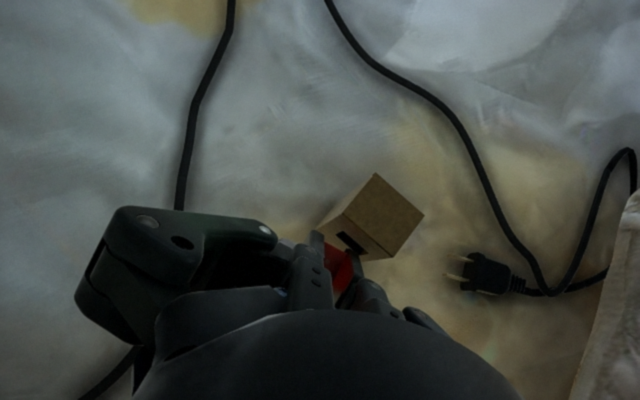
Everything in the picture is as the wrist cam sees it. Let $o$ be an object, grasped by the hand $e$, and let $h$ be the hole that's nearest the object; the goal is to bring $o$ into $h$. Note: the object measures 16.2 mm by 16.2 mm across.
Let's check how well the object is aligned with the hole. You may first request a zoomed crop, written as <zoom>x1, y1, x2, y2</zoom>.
<zoom>300, 160, 410, 270</zoom>
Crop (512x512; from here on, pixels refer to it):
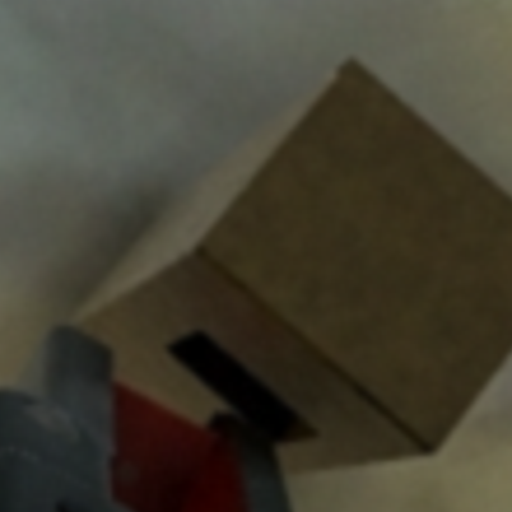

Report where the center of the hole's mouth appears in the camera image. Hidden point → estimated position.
(239, 389)

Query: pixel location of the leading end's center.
(144, 410)

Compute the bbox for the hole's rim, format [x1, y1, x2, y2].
[161, 328, 323, 445]

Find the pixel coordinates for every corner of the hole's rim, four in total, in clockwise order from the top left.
(161, 347), (200, 328), (323, 436), (275, 445)

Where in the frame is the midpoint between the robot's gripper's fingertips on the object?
(115, 458)

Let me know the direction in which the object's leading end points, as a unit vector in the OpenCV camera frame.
[0.45, -0.84, 0.30]

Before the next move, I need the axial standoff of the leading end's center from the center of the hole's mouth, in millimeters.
9.8 mm

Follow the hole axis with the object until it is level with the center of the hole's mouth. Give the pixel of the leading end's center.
(201, 340)

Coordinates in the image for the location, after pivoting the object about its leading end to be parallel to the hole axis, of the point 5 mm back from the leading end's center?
(114, 447)

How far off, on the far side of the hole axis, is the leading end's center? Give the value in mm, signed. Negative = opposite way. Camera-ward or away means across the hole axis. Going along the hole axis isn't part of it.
-6.1

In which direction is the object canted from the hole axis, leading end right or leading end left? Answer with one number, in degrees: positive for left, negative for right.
12

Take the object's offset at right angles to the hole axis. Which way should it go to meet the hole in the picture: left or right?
Right

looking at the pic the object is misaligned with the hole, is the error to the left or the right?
to the left

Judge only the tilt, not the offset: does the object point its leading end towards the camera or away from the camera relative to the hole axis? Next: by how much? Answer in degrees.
0°

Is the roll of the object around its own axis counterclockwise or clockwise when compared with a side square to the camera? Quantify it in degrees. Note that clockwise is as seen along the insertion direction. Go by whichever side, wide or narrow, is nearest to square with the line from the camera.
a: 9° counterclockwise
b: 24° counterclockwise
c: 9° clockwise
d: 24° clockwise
c
